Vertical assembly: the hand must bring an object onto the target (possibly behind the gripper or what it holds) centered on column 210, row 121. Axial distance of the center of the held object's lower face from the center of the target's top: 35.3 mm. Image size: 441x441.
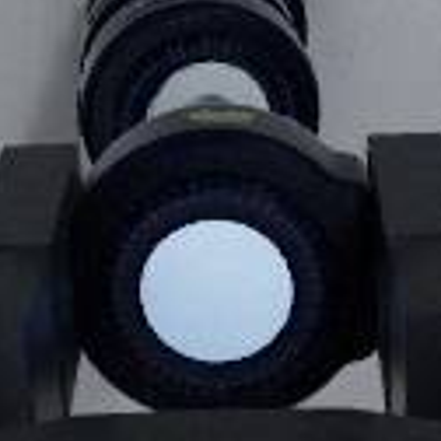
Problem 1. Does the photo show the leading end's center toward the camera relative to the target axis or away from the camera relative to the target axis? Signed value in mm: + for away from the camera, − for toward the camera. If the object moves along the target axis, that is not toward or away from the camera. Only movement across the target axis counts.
-0.3
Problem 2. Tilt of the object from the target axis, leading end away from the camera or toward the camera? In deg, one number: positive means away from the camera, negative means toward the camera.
5
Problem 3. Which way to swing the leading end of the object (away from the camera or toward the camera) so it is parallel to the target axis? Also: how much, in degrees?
5° toward
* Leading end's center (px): (229, 244)
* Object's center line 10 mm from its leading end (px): (227, 282)
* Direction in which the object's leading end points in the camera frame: [0.01, -0.27, 0.96]
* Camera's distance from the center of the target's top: 19.1 cm
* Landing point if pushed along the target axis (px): (203, 120)
